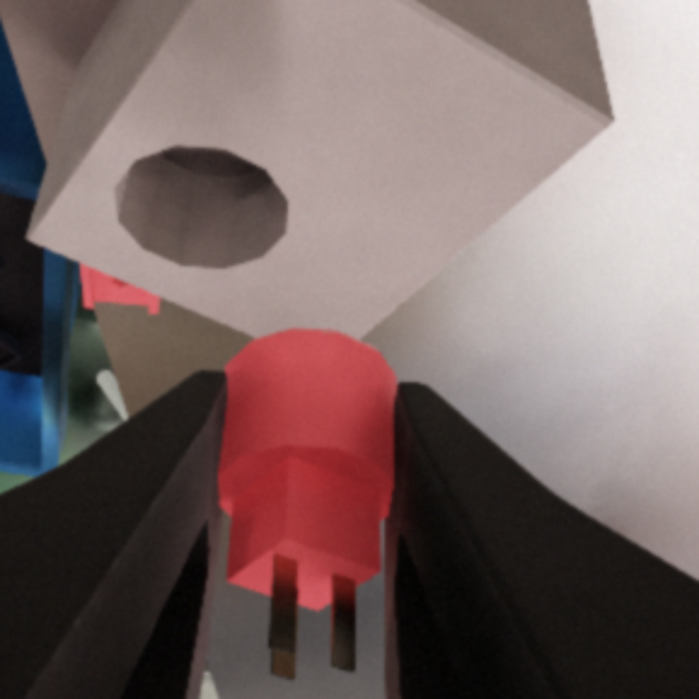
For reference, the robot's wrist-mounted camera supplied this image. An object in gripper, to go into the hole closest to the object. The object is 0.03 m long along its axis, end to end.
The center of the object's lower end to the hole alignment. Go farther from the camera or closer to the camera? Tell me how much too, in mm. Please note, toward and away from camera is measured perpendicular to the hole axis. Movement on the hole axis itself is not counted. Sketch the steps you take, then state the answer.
Leading end at (310, 376), hole at (201, 211)
Gap along the axis ≈ 30.0 mm
Pushed straight in, it lands at (321, 170)
Its miss has a component of 52.8 px closer to the camera
Scale that way ≈ 5.83 px/mm
Offset = 52.8 / 5.83 = 9.1 mm
Final answer: 9.1 mm farther
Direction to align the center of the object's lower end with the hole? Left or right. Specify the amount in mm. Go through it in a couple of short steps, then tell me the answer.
Leading end at (310, 376), hole at (201, 211)
Gap along the axis ≈ 30.0 mm
Pushed straight in, it lands at (321, 170)
Its miss has a component of 114.4 px right
Scale that way ≈ 8.22 px/mm
Offset = 114.4 / 8.22 = 13.9 mm
Final answer: 13.9 mm left
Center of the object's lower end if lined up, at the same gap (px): (170, 413)
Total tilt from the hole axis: 1 degree
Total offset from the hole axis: 16.6 mm
